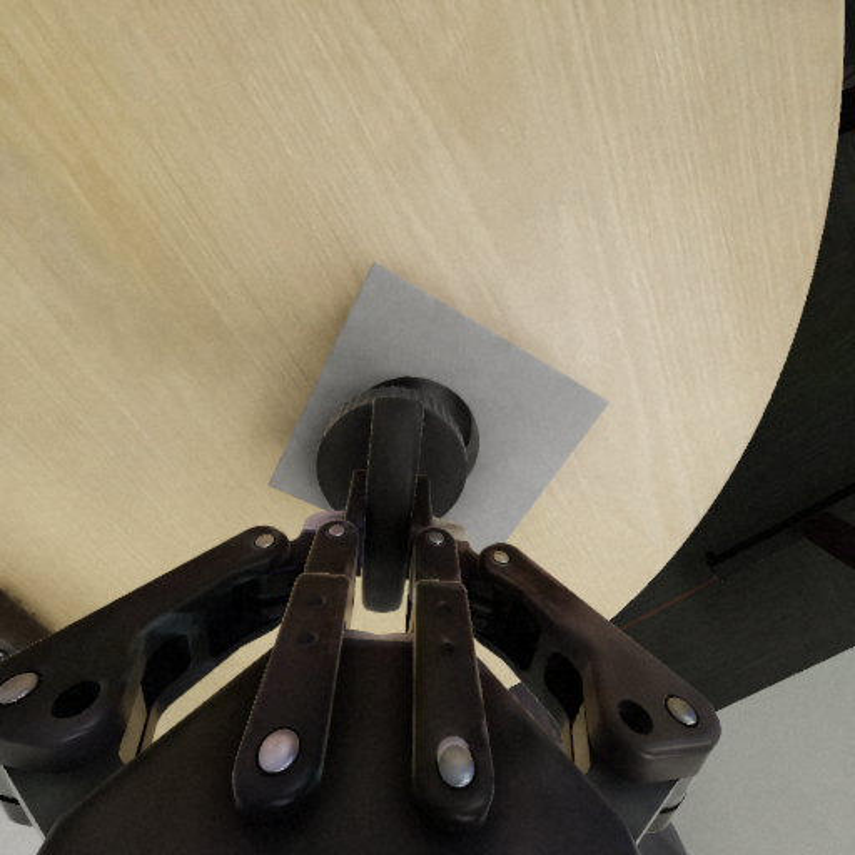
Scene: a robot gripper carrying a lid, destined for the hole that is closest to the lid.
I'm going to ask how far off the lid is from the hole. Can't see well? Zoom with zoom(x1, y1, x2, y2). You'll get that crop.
zoom(280, 320, 550, 590)
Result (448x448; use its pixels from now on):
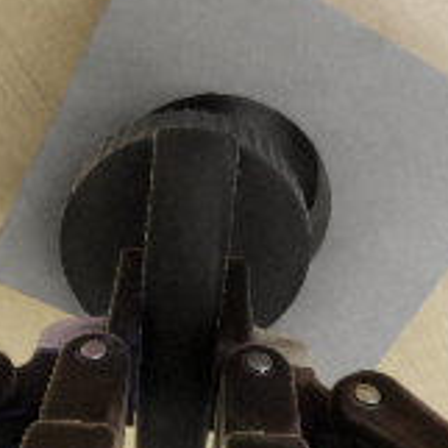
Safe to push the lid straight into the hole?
Not yet. Shift the lid 7.8 mm right and 1.9 mm to the near side. Then slide it straight in.
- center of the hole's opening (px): (215, 207)
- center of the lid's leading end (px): (189, 219)
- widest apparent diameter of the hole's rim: 232 px
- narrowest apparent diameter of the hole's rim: 214 px
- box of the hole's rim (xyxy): [98, 93, 331, 308]
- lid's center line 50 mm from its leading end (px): (181, 317)
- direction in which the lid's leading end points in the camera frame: [-0.05, -0.39, 0.92]
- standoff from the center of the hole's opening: 5.0 mm
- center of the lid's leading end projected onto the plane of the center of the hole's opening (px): (189, 212)
